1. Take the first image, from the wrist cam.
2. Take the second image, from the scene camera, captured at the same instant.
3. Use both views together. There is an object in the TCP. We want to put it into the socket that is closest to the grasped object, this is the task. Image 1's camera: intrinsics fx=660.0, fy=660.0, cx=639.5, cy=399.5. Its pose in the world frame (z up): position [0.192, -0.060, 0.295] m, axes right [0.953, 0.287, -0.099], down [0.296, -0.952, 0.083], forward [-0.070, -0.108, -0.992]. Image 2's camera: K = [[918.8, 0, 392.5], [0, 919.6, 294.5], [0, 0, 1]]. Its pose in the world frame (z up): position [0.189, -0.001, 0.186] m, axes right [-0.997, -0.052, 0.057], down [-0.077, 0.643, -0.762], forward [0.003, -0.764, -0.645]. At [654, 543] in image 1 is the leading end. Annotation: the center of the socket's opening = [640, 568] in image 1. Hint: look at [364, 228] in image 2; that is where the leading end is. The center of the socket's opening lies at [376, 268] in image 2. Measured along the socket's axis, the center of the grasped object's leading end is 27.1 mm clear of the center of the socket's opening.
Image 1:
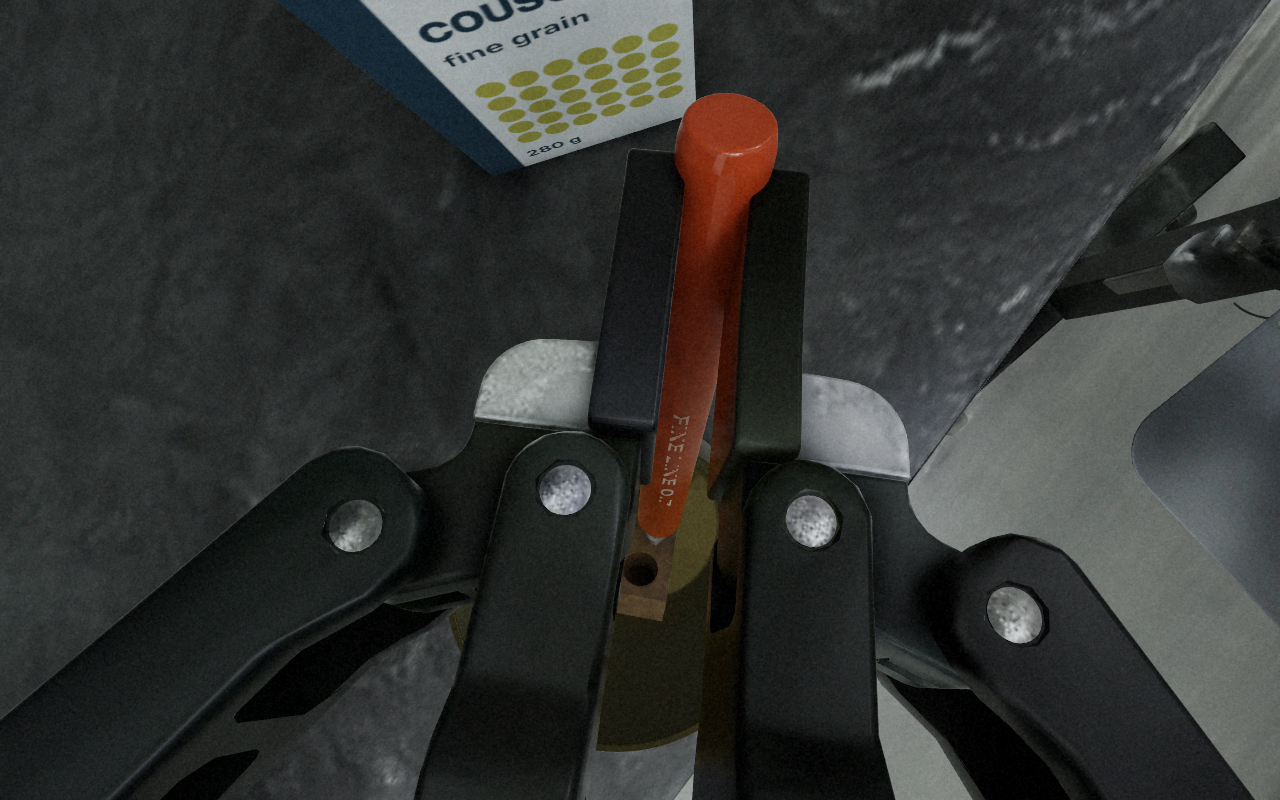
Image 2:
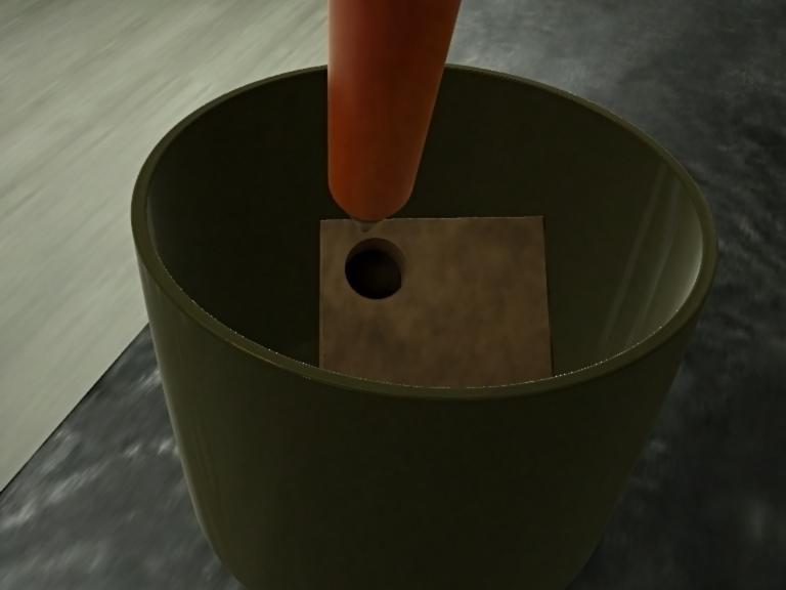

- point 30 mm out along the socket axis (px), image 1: [644, 531]
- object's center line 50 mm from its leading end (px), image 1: [666, 476]
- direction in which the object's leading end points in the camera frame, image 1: [-0.04, 0.51, 0.86]
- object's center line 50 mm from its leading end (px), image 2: [382, 93]
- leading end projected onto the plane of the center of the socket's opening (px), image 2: [357, 258]
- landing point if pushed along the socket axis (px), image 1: [649, 576]
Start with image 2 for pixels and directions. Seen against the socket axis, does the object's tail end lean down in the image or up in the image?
up
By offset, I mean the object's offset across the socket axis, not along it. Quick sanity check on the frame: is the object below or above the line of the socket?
Above
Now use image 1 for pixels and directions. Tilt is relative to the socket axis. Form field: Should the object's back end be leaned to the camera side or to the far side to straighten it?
The back end should be leaned 5° to the far side.
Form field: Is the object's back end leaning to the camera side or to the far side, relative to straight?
The back end leans 5° to the camera side.
